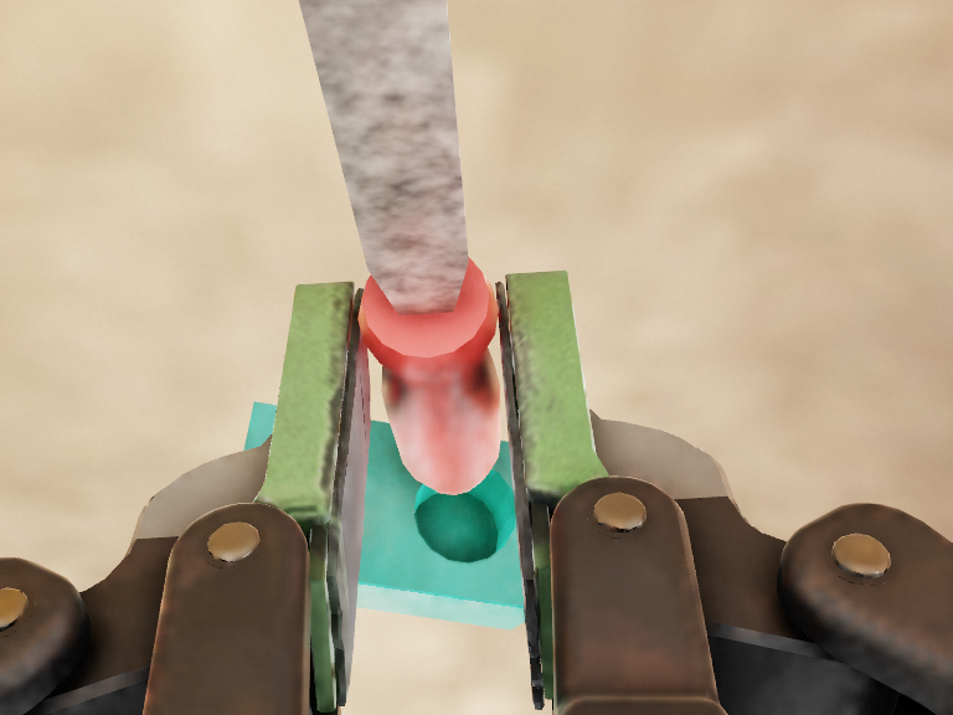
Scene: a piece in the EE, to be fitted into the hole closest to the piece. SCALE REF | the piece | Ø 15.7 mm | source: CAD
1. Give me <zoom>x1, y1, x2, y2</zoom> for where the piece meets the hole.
<zoom>280, 270, 610, 600</zoom>
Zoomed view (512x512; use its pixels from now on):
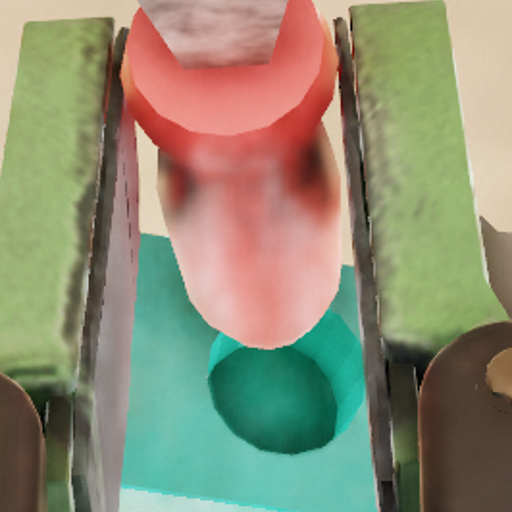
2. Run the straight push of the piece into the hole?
No. Tilt the piece's tail end 8° right and 3° toward the bottom of the picture, pivoting on its leading end. Shift the piece 2.4 mm right and 8.0 mm toward the bottom of the picture. Then slide it straight in.
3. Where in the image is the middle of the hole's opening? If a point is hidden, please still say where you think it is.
[287, 373]
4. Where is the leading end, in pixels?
[267, 294]
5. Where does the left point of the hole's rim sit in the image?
[206, 372]
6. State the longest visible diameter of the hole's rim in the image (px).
161 px
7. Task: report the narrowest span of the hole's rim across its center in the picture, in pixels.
155 px
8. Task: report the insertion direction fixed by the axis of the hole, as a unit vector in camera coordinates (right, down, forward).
[-0.10, 0.32, 0.94]
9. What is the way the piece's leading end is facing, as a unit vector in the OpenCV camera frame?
[0.03, 0.37, 0.93]
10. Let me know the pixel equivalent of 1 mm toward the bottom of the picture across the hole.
9.4
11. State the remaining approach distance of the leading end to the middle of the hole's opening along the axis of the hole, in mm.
Unclear from nearly end-on: probably 0 to 17 mm. A look from the side would help.
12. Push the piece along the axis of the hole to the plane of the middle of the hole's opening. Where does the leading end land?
[265, 299]
